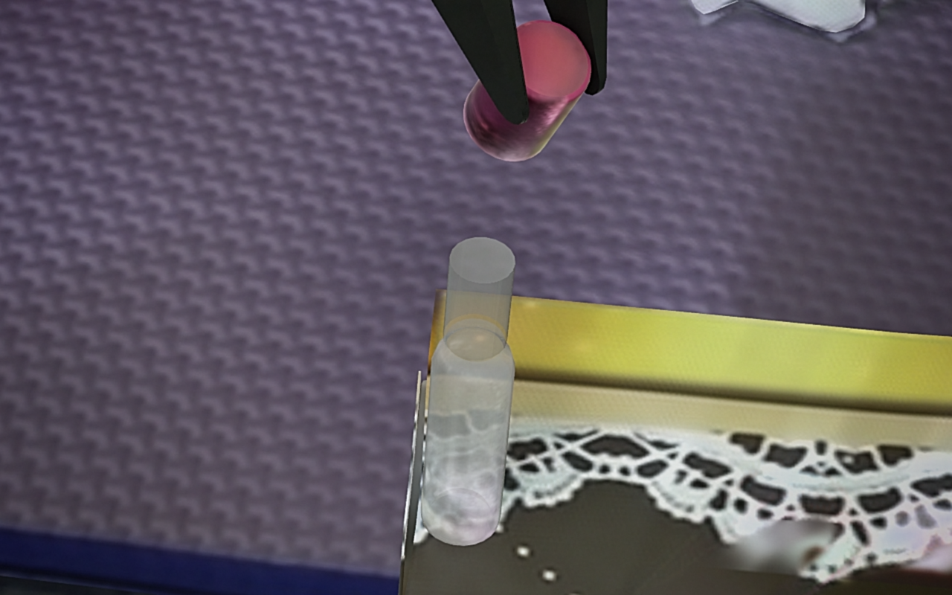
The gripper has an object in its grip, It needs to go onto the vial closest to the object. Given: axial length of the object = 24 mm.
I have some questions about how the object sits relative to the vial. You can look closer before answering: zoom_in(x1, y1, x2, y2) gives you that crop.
zoom_in(300, 0, 710, 410)
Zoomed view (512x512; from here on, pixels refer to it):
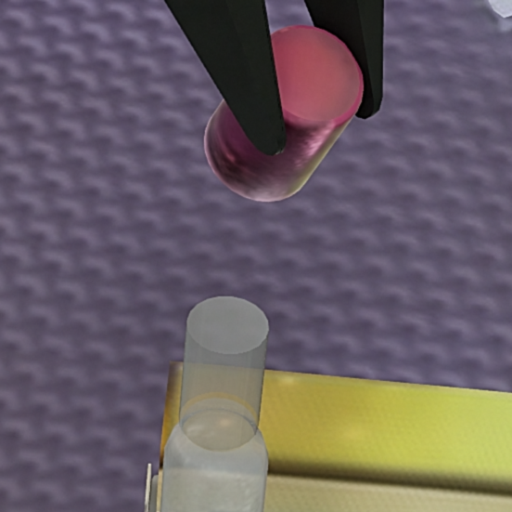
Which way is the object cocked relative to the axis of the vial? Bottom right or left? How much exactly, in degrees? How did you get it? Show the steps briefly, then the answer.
Bottom at (258, 150)
20 mm back along its center line: (302, 86)
If it were straight, that would be at (268, 46)
The difference has a component of 38.0 px right
At about 6.99 px/mm, that's 38.0 / 6.99 = 5.4 mm
Its rear end leans asin(5.4 / 20) = 16° that way, so its bottom points left
So: left, 16°
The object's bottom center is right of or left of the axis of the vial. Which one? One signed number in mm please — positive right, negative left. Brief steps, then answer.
Bottom at (258, 150), vial at (227, 324)
Gap along the axis ≈ 35.9 mm
Pushed straight on, it lands at (241, 324)
Its miss has a component of 13.0 px right
Scale that way ≈ 6.56 px/mm
Offset = 13.0 / 6.56 = 2.0 mm
So: 2.0
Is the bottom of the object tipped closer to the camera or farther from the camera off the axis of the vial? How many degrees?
farther, 18°
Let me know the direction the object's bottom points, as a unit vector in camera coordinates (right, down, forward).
[-0.31, 0.41, 0.86]
